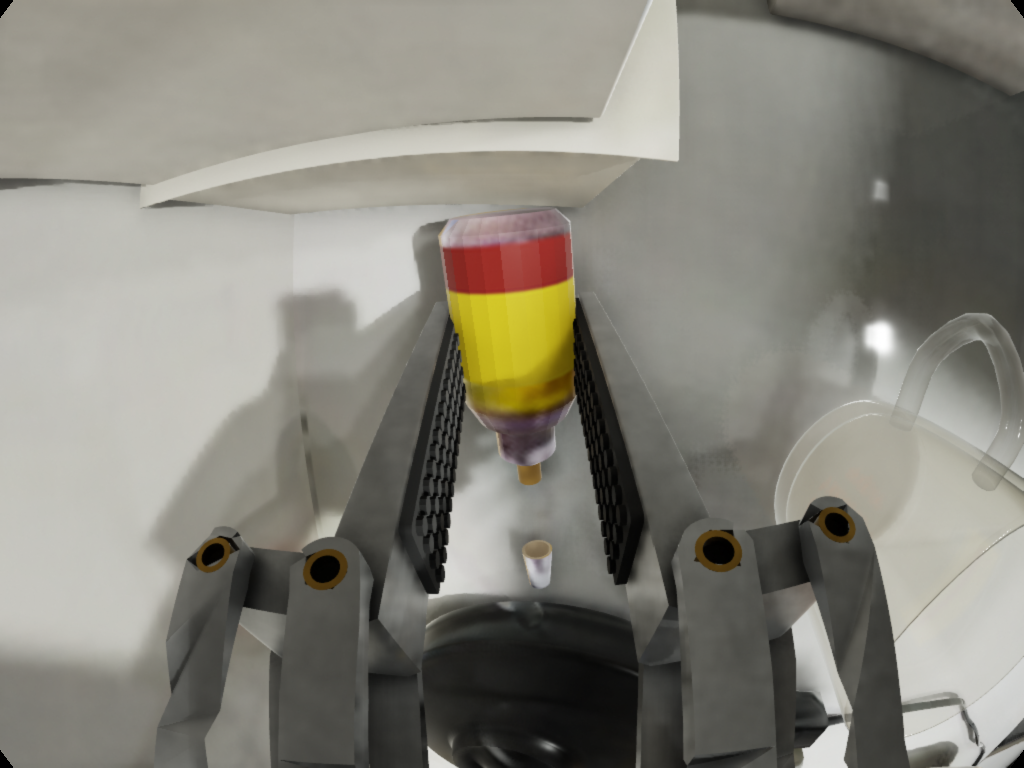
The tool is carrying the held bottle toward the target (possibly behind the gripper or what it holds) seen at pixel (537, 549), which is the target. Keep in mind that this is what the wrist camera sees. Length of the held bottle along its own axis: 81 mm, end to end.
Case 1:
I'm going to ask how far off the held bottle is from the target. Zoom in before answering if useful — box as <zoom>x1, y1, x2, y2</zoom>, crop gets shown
<zoom>430, 370, 640, 580</zoom>
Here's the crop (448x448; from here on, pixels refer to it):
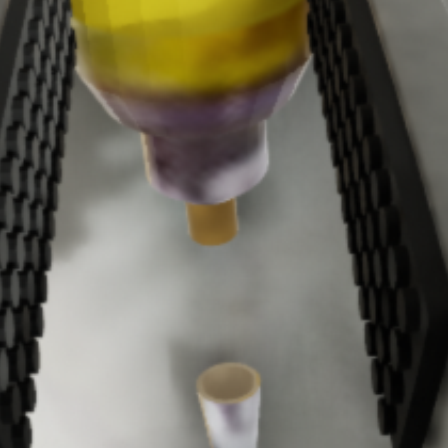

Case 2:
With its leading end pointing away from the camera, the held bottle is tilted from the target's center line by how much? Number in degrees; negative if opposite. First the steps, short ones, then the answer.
Leading end at (213, 230)
30 mm back along its center line: (195, 52)
If it were straight, that would be at (196, 41)
The difference has a component of 9.7 px towards the camera
At about 2.46 px/mm, that's 9.7 / 2.46 = 3.9 mm
Its rear end leans asin(3.9 / 30) = 7° that way, so its leading end points away from the camera
Final answer: 7

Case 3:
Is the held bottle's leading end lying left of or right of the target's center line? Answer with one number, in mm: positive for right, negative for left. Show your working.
Leading end at (213, 230), target at (228, 382)
Gap along the axis ≈ 30.0 mm
Pushed straight in, it lands at (227, 382)
Its miss has a component of 1.3 px left
Scale that way ≈ 6.05 px/mm
Offset = 1.3 / 6.05 = 0.2 mm
Final answer: -0.2

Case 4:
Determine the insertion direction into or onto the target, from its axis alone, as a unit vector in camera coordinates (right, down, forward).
[0.10, 0.95, 0.31]

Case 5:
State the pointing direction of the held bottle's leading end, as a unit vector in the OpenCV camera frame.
[0.10, 0.90, 0.43]
